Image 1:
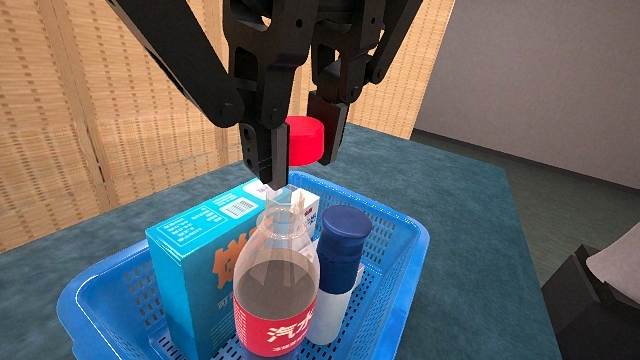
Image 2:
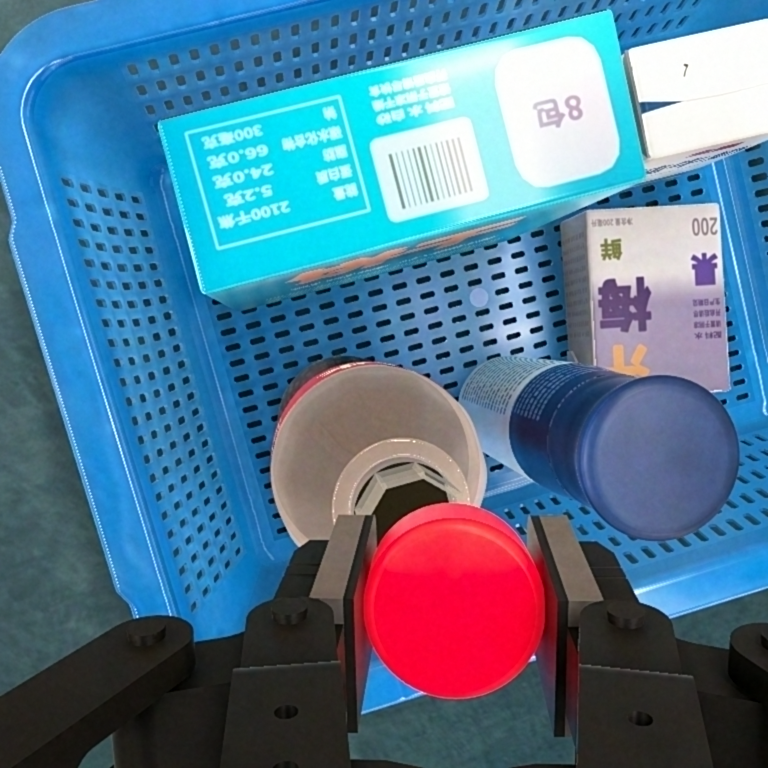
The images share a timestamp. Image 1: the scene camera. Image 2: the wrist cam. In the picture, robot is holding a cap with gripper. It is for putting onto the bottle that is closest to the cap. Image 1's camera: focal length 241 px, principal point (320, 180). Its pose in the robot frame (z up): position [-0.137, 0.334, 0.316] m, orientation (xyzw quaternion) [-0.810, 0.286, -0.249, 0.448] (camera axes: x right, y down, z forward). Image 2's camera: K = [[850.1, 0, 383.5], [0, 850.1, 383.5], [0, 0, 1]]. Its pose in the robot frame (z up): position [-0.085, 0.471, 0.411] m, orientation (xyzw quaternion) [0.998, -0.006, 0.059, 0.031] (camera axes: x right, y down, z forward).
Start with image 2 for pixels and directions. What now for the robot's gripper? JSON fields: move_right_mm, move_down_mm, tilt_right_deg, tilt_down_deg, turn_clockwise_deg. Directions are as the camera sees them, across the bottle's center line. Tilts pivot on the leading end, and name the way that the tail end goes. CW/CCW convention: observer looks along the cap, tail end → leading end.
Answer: {"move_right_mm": -2.0, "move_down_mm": -3.6, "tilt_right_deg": 9, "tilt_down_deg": 1, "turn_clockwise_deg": 0}
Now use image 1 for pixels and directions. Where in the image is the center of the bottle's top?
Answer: (285, 193)
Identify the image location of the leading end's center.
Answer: (296, 153)
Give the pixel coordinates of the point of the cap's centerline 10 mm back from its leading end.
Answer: (295, 136)
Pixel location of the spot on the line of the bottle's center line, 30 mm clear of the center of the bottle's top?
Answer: (289, 147)
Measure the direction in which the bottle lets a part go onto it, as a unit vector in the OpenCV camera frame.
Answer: [-0.15, 0.87, 0.47]
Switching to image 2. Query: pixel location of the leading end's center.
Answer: (451, 582)
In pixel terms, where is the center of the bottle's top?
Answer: (416, 528)
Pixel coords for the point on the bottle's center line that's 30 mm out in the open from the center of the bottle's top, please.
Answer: (443, 567)
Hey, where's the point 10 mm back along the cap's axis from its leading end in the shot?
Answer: (453, 599)
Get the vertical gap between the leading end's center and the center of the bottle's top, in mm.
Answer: 27
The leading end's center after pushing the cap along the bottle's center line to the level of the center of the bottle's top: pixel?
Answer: (425, 544)
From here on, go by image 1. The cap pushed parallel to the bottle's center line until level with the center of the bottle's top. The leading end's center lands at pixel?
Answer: (291, 195)
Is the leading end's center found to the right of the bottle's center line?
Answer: Yes
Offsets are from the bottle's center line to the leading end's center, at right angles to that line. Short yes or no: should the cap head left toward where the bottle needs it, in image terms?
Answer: Yes
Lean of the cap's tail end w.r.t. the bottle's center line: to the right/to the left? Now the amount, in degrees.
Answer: 8° left
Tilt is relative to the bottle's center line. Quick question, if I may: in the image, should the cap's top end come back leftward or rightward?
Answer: It should come back 8° rightward.
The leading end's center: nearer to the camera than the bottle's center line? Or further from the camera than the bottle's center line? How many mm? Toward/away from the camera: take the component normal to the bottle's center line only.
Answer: 1 mm nearer
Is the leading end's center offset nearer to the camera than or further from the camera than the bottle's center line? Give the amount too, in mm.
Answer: 1 mm nearer
